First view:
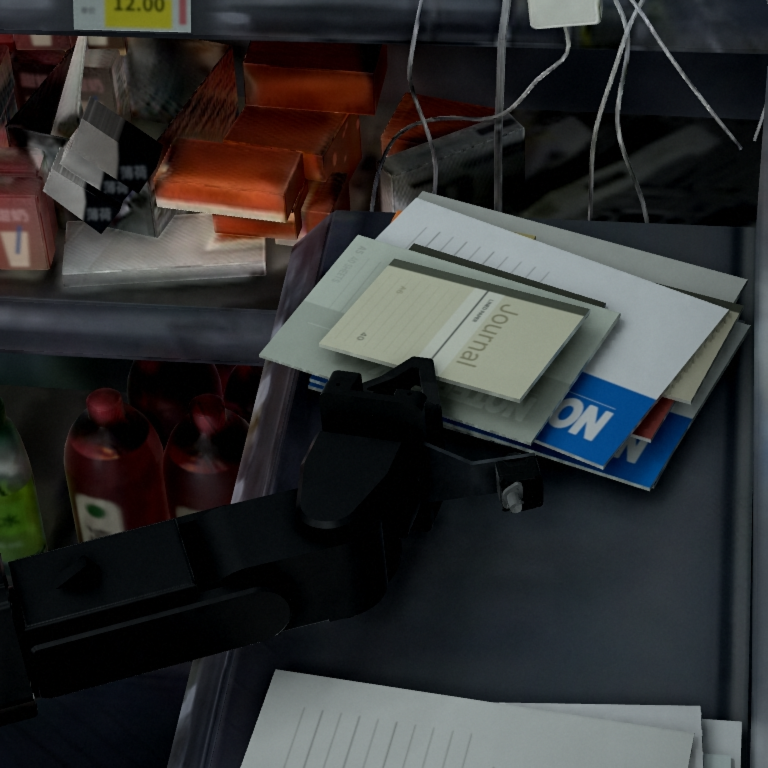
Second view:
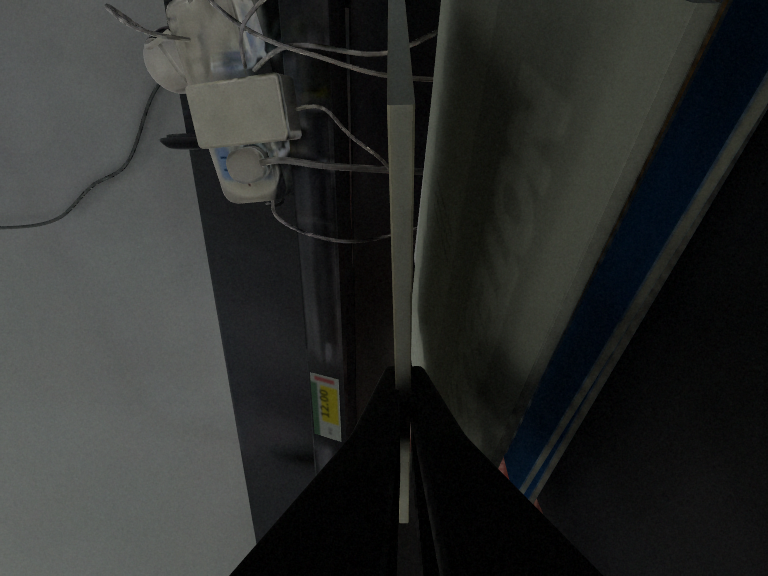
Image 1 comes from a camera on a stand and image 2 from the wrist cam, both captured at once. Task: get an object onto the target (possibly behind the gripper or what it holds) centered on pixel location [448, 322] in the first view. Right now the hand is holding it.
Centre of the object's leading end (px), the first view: [455, 330]
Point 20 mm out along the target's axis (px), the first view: [447, 299]
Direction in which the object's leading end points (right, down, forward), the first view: [0.08, 0.78, 0.62]
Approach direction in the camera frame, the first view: [0.05, 0.74, 0.67]
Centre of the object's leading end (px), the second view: [405, 275]
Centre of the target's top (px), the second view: [435, 273]
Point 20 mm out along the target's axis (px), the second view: [383, 273]
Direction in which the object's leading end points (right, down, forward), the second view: [1.00, -0.01, -0.04]
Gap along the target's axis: 13.7 mm
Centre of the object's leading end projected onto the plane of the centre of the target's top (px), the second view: [447, 275]
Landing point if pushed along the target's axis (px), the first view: [455, 345]
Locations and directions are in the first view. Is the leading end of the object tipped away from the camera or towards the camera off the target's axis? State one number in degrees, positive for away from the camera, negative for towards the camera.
-4
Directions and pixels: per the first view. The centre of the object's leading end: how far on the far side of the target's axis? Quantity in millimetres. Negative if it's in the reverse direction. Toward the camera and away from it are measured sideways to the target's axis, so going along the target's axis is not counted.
-23.7
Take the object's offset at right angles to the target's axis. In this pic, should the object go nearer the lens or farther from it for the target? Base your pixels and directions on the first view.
Farther
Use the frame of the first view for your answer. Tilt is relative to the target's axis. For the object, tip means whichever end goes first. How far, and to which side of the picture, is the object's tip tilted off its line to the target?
2° to the right
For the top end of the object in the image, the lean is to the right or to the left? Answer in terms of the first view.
left
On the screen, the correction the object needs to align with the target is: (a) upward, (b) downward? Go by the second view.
(a) upward
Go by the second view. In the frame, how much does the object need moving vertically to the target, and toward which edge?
0.7 mm, toward the top edge
